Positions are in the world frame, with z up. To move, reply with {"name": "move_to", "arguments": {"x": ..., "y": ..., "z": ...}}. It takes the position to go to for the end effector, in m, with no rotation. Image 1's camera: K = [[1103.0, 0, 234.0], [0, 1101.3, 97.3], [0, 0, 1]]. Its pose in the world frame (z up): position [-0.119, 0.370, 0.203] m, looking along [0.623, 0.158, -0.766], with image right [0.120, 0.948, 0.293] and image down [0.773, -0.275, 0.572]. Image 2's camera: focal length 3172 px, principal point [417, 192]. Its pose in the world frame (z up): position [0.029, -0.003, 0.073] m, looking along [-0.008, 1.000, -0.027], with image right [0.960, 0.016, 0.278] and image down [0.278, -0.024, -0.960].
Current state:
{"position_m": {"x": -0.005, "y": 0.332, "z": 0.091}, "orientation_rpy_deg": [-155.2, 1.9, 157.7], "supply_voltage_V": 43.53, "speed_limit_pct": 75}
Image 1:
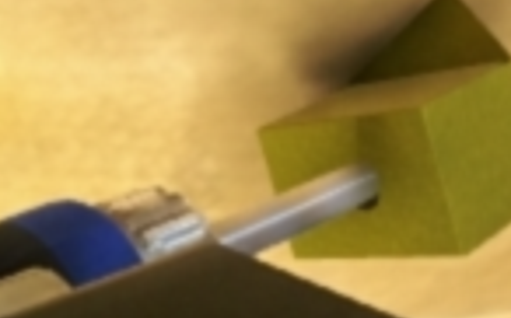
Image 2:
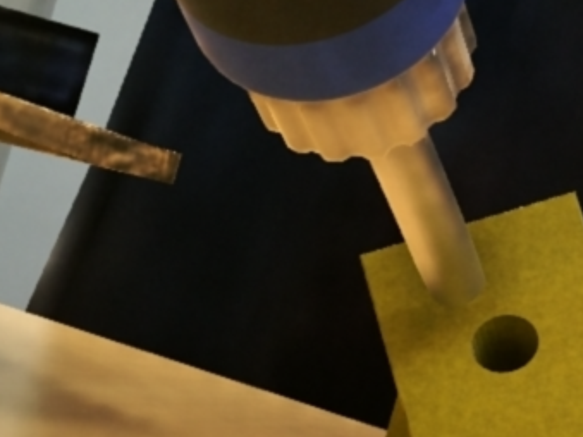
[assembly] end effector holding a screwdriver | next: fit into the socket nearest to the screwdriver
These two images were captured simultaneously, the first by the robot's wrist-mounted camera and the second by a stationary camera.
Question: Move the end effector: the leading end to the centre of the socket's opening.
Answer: {"name": "move_to", "arguments": {"x": 0.004, "y": 0.334, "z": 0.085}}
